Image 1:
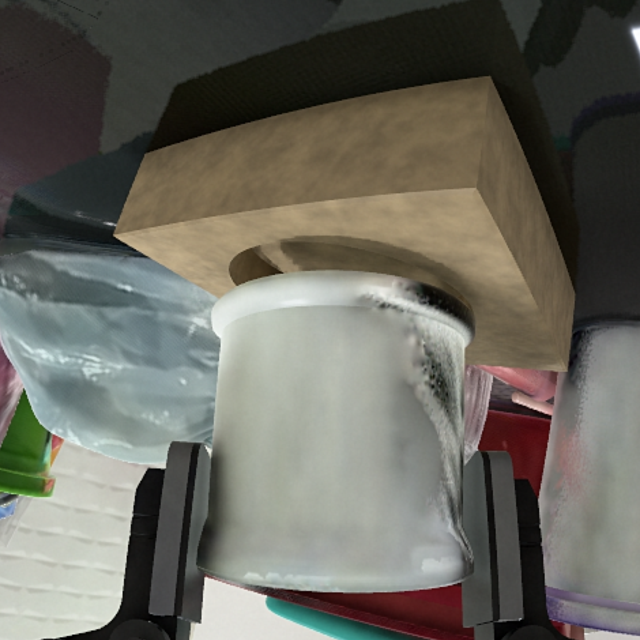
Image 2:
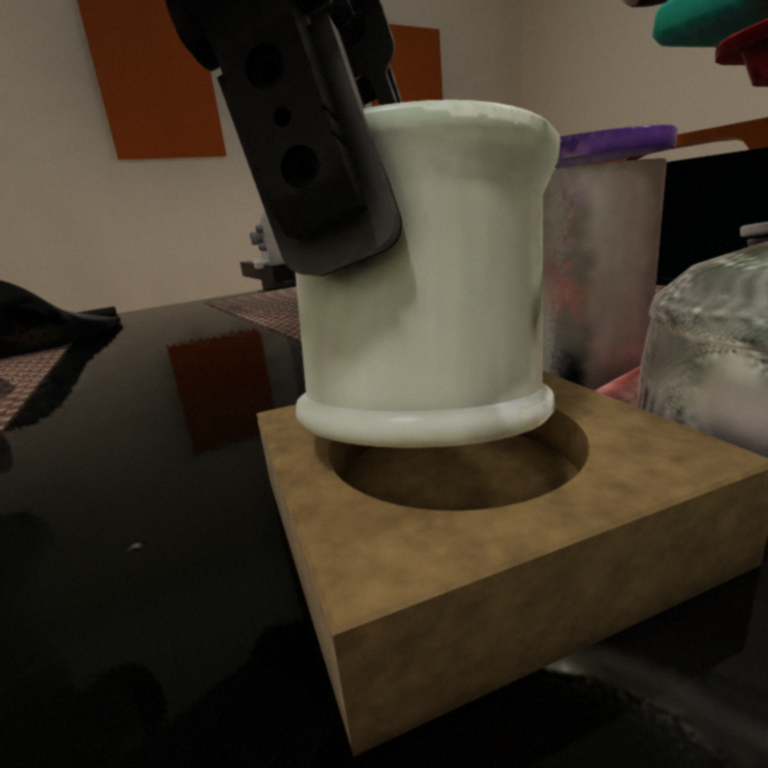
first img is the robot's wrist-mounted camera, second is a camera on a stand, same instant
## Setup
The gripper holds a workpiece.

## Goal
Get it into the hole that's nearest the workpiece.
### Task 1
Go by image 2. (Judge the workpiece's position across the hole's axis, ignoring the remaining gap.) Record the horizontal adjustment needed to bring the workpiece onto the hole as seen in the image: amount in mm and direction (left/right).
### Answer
7 mm right
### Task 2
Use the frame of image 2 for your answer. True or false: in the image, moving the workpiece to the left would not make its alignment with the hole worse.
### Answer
False
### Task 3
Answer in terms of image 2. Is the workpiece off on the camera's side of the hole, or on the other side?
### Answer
the other side
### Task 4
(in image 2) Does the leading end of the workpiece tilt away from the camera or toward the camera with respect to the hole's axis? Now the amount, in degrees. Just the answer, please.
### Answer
Toward, 10 degrees
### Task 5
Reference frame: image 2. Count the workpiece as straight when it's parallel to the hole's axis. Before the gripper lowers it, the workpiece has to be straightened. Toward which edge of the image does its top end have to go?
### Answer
Left
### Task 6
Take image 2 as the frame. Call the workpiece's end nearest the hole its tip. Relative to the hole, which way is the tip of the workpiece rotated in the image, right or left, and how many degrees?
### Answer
Left, 2 degrees
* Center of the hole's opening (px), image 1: (349, 300)
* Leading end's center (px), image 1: (343, 317)
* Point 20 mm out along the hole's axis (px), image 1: (333, 372)
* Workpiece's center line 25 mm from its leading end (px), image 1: (339, 417)
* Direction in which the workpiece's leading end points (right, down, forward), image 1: [0.05, -0.99, 0.16]
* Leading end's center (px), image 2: (422, 410)
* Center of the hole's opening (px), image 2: (452, 436)
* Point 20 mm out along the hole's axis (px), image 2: (448, 363)
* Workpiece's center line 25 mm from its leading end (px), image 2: (418, 313)
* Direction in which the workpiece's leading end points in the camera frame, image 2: [0.05, 0.98, 0.17]
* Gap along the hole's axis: 7 mm
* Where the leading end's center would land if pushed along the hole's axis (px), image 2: (424, 436)
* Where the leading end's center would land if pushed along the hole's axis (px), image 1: (350, 290)
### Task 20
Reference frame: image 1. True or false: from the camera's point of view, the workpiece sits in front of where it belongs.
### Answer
True
